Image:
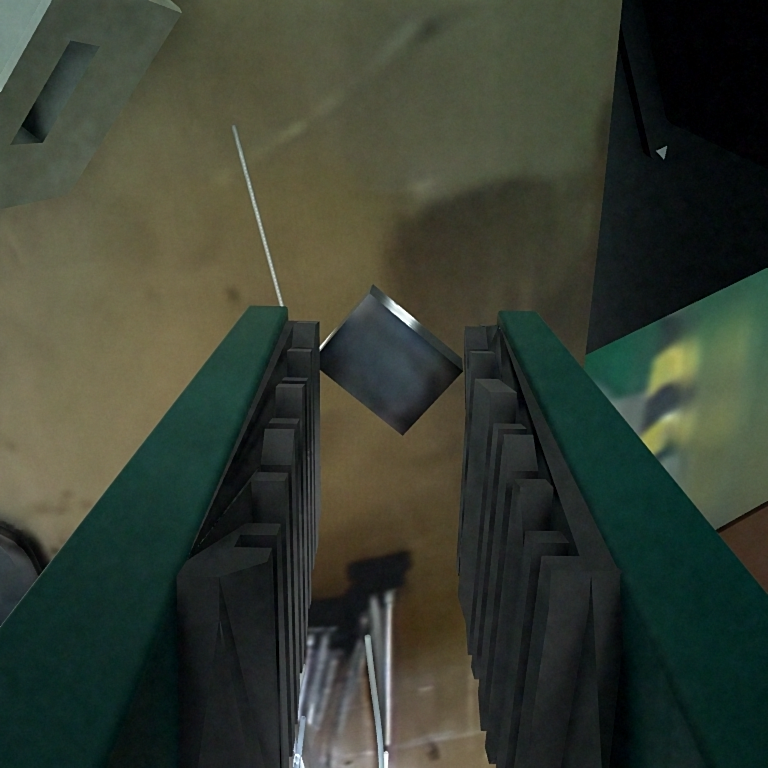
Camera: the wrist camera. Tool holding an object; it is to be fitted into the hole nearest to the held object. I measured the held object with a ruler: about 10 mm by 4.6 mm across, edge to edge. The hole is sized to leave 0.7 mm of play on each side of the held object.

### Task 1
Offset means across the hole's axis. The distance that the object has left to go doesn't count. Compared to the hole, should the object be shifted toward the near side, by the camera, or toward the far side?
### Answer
Toward the near side, 5.1 mm.
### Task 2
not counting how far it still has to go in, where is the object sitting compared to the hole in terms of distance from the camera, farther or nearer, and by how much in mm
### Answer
farther, 5.1 mm
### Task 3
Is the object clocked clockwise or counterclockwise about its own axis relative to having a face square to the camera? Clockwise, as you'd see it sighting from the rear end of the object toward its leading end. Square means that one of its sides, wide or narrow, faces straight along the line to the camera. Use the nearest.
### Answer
counterclockwise
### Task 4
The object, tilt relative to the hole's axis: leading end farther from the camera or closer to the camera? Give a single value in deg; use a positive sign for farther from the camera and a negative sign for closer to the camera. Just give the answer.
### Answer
-0.9
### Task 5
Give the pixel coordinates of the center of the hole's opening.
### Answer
[55, 94]
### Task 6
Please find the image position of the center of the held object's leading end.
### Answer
[342, 322]
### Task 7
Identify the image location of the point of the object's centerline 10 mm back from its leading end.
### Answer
[412, 380]
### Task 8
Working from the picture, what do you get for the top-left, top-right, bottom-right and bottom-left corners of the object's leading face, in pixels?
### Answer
[372, 284], [369, 293], [310, 362], [317, 350]
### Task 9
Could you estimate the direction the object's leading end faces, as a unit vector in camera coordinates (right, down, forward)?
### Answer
[-0.77, -0.62, -0.17]
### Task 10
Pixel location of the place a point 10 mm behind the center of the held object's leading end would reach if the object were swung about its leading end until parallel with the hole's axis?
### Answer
[412, 379]
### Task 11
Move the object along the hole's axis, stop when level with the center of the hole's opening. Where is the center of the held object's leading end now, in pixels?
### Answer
[72, 107]
